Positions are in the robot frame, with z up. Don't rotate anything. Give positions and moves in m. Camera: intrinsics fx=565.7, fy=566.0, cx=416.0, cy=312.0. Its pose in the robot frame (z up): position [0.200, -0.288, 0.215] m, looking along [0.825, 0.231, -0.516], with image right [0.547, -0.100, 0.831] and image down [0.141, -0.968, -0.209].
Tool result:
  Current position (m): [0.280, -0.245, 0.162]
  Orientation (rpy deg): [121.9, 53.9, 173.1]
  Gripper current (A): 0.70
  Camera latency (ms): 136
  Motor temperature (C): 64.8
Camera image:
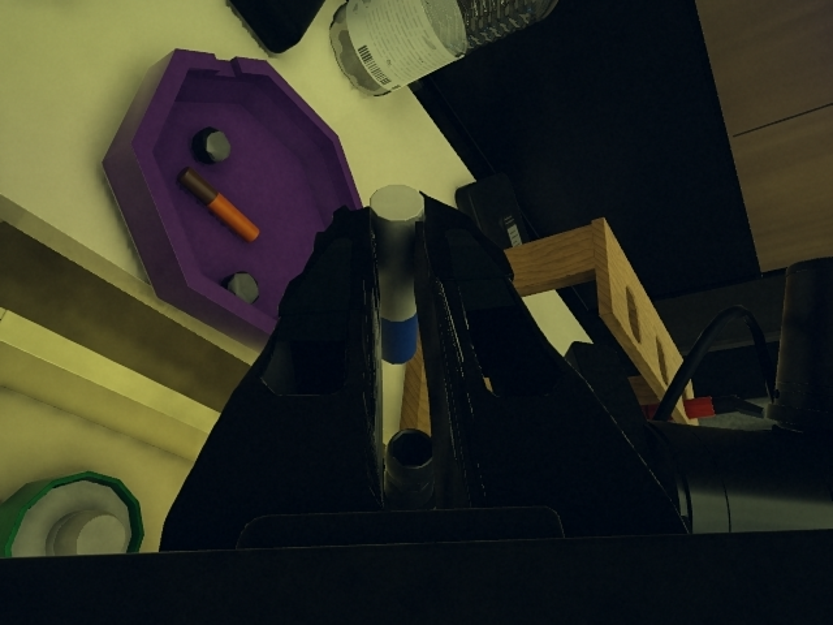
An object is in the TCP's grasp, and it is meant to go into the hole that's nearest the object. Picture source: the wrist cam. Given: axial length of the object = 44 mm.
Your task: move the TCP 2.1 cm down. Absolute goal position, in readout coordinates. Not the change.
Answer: [0.280, -0.245, 0.141]

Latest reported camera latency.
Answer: 136 ms

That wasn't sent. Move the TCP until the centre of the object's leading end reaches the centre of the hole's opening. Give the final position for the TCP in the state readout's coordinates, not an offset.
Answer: [0.304, -0.266, 0.147]
